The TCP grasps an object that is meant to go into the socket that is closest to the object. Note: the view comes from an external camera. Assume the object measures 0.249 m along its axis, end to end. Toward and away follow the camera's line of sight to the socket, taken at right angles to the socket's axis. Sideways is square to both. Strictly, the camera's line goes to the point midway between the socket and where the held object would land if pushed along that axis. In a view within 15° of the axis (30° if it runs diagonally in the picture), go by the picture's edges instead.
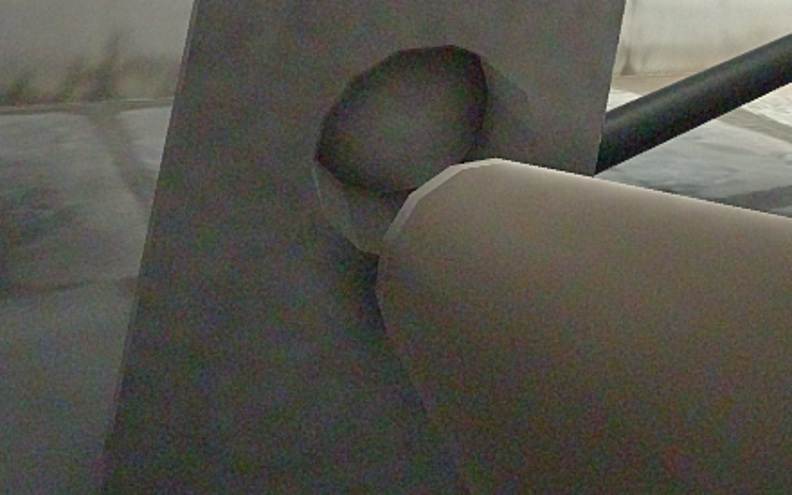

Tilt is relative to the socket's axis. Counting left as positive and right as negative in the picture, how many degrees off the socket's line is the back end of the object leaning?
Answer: -8°

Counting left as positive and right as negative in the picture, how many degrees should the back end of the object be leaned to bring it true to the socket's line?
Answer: 8°
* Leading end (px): [482, 266]
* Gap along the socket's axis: 3.2 mm
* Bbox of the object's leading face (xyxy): [375, 157, 578, 383]
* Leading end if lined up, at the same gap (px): [435, 160]

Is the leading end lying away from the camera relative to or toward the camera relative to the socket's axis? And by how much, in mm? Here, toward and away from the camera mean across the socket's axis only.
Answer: Away, 15.1 mm

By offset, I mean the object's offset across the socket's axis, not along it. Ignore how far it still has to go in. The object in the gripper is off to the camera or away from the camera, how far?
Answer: Away from the camera, 15.1 mm.

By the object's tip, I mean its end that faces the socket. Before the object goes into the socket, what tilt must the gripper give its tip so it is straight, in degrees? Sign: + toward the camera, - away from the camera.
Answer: +12°
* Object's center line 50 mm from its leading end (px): [670, 386]
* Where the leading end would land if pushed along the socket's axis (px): [476, 256]
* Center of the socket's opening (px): [430, 152]
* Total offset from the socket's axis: 15.2 mm
